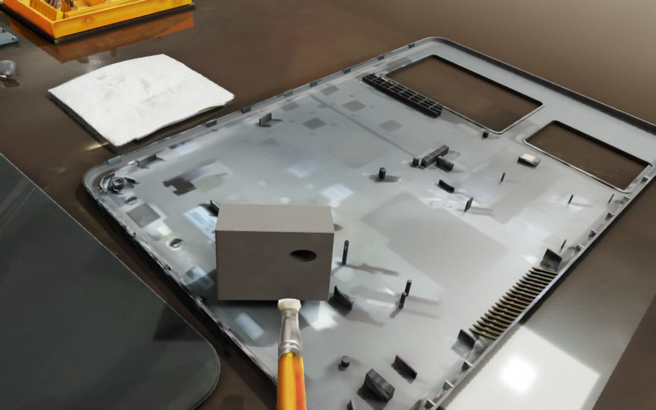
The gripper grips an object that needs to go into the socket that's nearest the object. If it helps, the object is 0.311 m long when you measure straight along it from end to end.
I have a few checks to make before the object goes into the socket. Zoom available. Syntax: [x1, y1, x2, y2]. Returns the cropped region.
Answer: [210, 230, 350, 370]
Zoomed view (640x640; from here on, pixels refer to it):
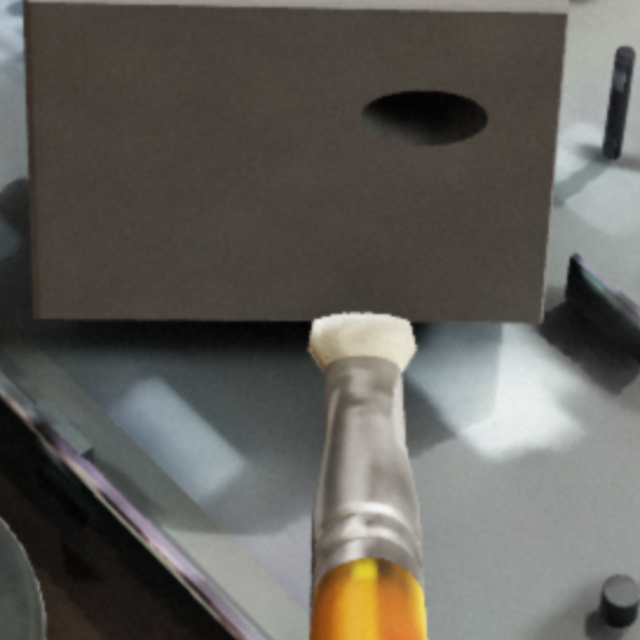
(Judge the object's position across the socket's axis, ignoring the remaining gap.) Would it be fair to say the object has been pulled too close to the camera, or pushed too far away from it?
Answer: pushed
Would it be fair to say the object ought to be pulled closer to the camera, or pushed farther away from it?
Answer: pulled
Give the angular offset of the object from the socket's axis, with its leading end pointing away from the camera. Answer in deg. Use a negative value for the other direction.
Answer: 8
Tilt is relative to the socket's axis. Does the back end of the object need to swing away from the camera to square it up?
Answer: Yes
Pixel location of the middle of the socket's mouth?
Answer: (423, 118)
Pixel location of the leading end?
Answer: (361, 315)
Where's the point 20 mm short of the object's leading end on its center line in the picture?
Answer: (364, 432)
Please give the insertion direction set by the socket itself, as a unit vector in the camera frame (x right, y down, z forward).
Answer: [-0.07, -0.47, 0.88]
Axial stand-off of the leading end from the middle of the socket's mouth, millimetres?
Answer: 25.5 mm
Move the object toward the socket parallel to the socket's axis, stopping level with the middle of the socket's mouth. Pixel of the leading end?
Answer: (359, 160)
